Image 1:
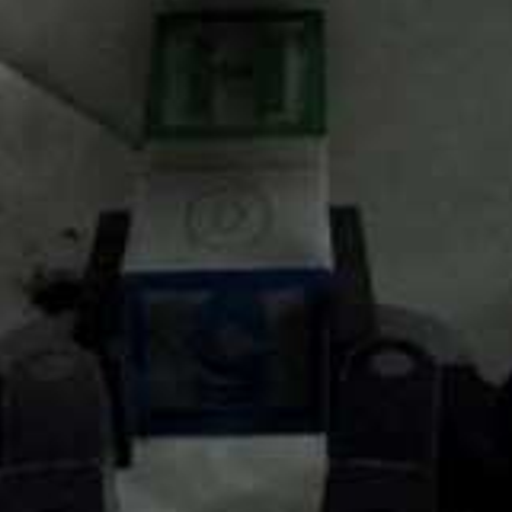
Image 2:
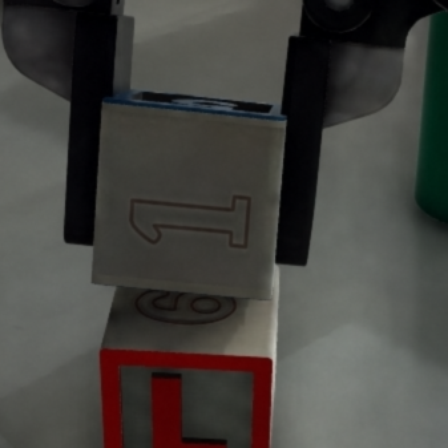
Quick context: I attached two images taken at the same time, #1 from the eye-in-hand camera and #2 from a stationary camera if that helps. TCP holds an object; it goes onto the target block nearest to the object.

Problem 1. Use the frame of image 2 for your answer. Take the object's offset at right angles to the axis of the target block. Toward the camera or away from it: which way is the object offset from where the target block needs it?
Toward
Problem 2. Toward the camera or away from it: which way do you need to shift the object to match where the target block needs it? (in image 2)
Away
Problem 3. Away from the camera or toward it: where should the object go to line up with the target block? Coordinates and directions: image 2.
Away from it
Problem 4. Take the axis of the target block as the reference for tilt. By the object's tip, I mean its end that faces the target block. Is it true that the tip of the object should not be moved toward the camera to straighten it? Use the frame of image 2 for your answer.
Yes
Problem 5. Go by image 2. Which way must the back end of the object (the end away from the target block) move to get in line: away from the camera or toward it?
Toward it
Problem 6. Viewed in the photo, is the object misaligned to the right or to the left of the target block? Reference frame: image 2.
Left
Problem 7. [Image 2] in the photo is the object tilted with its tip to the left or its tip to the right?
left
